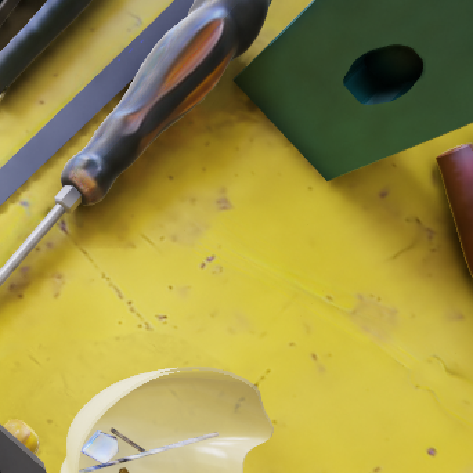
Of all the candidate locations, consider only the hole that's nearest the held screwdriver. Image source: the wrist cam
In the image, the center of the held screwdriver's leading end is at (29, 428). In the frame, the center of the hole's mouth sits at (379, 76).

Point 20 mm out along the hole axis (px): (341, 113)
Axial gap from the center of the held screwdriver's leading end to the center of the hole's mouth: 201.2 mm
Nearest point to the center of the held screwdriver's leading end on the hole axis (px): (21, 420)
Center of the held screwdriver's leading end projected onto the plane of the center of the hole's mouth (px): (391, 83)
